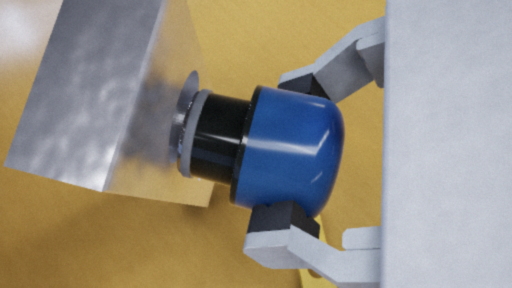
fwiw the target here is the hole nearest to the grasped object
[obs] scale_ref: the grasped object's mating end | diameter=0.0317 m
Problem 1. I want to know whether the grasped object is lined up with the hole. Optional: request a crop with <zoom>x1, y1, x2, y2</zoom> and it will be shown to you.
<zoom>140, 0, 400, 260</zoom>
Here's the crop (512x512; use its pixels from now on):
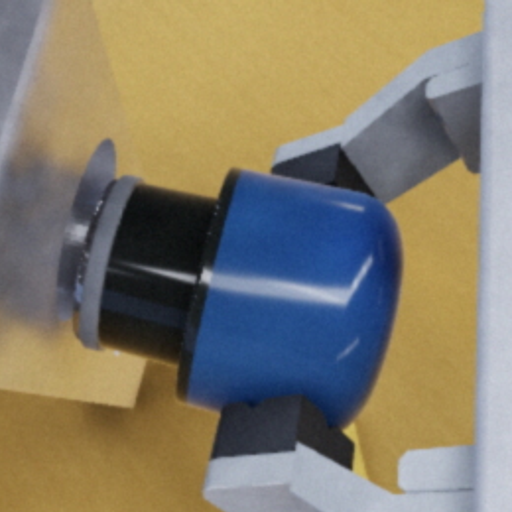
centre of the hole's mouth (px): (88, 230)
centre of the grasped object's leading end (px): (97, 259)
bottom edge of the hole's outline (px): (65, 321)
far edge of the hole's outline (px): (105, 236)
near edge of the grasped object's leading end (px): (79, 256)
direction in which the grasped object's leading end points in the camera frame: [-0.97, -0.23, 0.04]
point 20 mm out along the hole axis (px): (199, 258)
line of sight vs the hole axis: 78°
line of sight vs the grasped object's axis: 79°
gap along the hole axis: 2 mm
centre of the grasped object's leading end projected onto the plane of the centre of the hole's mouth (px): (85, 256)
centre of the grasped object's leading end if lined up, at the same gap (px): (100, 233)
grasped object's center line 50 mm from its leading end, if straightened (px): (371, 329)
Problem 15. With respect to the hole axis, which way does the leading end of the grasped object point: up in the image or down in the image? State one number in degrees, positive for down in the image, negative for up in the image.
+1
